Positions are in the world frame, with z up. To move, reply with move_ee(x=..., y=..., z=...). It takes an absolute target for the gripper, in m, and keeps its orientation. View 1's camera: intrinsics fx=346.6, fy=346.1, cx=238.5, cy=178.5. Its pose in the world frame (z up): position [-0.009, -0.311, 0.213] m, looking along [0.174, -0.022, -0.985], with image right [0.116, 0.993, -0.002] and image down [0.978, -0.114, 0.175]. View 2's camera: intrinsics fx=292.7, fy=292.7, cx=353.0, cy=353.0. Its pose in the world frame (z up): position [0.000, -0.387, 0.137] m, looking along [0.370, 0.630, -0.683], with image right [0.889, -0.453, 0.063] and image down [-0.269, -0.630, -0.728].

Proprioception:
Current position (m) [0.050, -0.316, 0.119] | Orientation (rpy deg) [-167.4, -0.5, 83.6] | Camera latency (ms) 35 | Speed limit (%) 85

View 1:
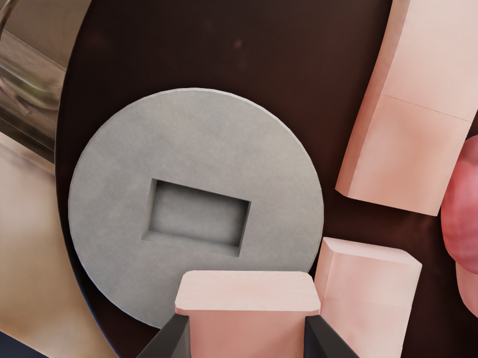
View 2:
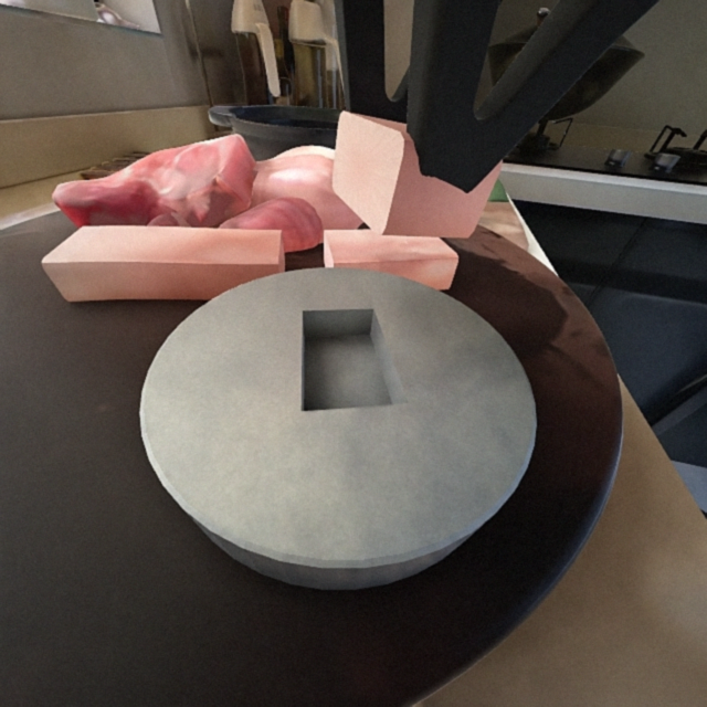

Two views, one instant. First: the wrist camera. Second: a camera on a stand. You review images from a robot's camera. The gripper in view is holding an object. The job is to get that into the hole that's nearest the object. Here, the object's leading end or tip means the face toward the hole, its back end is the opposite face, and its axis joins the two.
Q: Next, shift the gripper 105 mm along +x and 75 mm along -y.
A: move_ee(x=0.155, y=-0.391, z=0.119)

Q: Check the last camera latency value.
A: 35 ms
